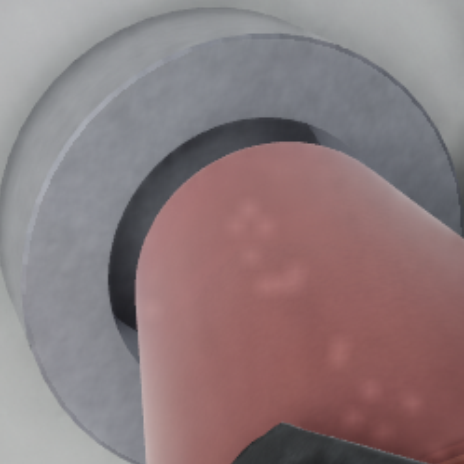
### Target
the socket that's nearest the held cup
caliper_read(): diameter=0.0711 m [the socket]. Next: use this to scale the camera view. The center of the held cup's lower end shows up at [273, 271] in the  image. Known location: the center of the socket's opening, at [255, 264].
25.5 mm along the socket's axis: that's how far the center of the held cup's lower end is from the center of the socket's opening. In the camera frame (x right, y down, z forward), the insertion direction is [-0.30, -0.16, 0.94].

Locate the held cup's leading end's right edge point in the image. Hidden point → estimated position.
[406, 262]

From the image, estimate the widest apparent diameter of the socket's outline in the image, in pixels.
302 px

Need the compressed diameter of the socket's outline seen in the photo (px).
267 px

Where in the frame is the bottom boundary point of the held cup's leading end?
[269, 395]

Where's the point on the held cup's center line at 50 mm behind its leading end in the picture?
[340, 394]

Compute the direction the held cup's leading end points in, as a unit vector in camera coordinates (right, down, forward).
[-0.20, -0.26, 0.94]

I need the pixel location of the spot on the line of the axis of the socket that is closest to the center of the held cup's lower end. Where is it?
[293, 303]

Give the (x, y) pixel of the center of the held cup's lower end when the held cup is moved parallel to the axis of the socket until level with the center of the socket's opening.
[237, 234]

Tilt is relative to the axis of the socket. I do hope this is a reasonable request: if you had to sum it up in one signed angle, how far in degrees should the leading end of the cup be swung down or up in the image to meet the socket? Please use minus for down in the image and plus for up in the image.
-6°

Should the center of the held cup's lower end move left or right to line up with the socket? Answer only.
Right

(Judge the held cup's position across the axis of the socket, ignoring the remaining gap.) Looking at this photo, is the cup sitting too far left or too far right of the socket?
It's sitting too far left.

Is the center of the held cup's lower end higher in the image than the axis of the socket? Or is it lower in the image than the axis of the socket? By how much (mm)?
Higher, 7.9 mm

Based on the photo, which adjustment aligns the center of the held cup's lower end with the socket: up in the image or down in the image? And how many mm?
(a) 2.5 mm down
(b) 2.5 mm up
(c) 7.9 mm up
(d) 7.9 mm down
d

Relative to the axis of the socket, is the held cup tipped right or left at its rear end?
Left

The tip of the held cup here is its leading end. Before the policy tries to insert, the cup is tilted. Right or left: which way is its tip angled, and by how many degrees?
Right, 6 degrees
